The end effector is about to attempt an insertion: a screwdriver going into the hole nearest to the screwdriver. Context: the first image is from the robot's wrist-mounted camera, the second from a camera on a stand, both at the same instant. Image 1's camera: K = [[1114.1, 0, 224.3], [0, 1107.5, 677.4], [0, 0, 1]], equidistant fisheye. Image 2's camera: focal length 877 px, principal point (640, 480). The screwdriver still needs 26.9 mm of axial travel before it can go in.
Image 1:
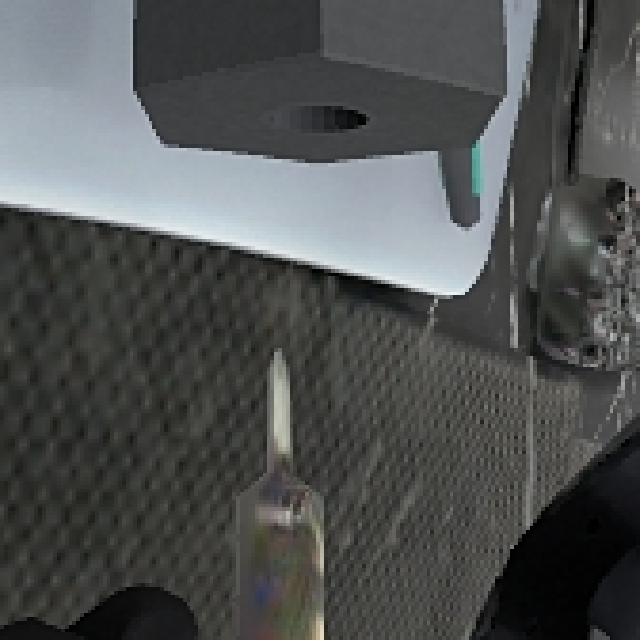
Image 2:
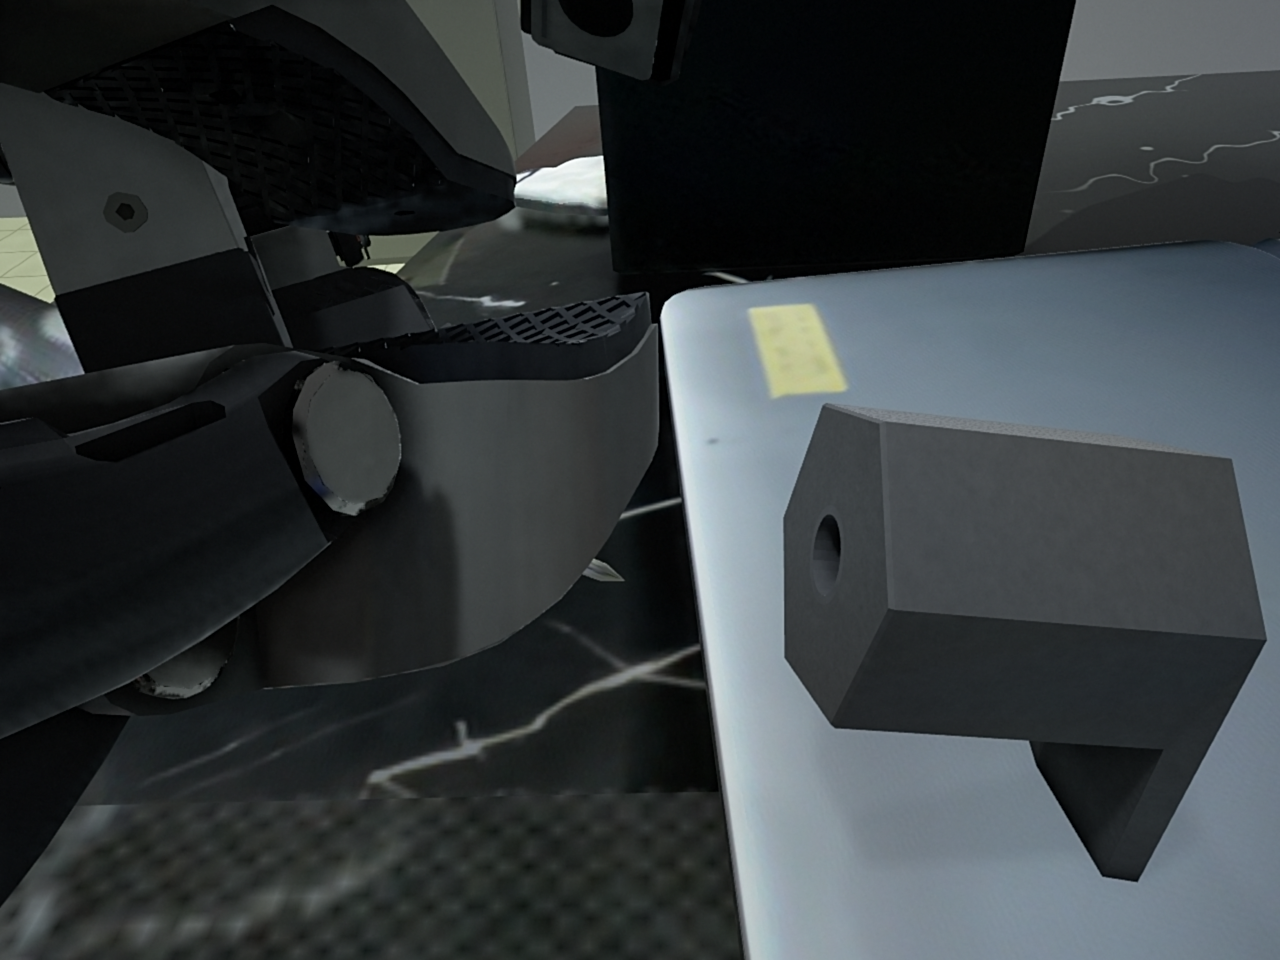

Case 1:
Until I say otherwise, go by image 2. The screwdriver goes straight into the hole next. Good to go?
Not yet. Swing the screwdriver's back end 16.2° toward the bottom of the picture and 3.5° nearer to the camera, pivoting on its leading end. Move the screwdriver 6 mm toward the top of the picture and 4 mm nearer to the camera. Then slide it straight in.
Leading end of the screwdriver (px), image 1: (278, 346)
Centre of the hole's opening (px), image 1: (319, 119)
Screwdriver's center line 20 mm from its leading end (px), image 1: (279, 509)
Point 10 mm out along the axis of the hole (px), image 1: (320, 200)
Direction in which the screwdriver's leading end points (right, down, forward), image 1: [0.00, -1.00, 0.07]
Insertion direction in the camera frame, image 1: [0.00, -0.98, -0.22]
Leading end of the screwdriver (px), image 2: (625, 580)
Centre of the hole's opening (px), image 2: (826, 554)
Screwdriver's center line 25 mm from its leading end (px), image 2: (453, 514)
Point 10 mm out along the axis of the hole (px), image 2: (755, 548)
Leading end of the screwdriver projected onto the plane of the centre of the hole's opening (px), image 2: (814, 596)
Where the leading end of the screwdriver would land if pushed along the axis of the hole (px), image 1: (278, 130)

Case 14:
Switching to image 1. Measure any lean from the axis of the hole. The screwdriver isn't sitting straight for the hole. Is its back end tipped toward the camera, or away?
Toward

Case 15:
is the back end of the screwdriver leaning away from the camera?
no
